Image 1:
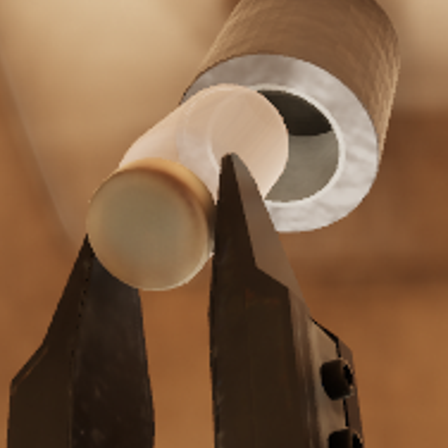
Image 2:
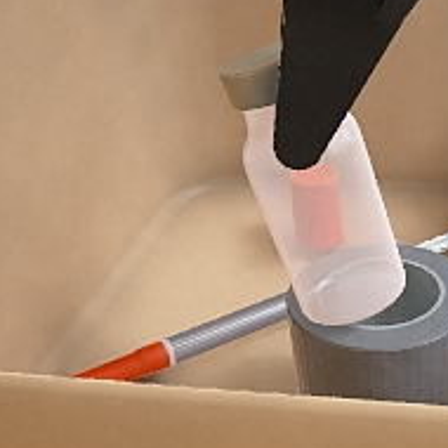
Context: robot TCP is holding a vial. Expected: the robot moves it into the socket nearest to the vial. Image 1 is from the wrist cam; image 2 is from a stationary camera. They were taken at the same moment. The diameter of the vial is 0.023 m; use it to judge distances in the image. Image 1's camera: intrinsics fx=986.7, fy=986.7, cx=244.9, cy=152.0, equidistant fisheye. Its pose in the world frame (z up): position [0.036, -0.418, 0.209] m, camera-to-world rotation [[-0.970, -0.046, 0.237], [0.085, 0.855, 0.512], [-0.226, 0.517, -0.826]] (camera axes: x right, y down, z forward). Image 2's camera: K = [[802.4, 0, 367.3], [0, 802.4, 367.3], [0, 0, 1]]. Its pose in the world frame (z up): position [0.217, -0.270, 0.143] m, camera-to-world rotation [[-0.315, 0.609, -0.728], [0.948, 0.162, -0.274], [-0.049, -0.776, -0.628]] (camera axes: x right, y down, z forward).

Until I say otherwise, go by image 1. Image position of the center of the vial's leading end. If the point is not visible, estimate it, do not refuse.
[232, 139]
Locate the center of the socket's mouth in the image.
[274, 147]
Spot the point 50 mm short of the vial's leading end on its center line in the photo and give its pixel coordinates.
[149, 228]
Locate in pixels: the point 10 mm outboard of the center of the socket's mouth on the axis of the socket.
[264, 174]
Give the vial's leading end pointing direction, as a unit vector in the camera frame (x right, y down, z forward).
[0.24, -0.28, 0.93]
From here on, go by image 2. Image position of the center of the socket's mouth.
[380, 291]
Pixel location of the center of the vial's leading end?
[355, 297]
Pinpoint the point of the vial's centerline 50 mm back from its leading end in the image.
[271, 63]
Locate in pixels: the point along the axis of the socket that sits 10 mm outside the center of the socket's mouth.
[378, 252]
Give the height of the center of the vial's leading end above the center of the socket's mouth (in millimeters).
2.8 mm
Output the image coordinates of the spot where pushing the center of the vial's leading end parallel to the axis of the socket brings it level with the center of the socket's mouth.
[356, 308]
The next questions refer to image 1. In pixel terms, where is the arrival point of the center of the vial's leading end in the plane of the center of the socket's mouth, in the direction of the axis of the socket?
[236, 132]
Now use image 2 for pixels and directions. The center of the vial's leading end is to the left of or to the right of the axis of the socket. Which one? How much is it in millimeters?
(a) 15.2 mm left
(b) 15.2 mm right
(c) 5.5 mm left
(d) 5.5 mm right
c
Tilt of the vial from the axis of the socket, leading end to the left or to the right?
Right
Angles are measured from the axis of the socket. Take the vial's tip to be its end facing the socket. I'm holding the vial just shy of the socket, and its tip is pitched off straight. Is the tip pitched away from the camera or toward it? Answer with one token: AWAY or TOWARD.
TOWARD
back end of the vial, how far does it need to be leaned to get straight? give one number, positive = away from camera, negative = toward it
-5°
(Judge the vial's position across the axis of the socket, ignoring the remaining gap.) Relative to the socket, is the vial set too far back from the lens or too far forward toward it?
Too far forward toward the lens, 6.1 mm.
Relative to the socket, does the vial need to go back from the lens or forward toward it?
Back from the lens, 6.1 mm.
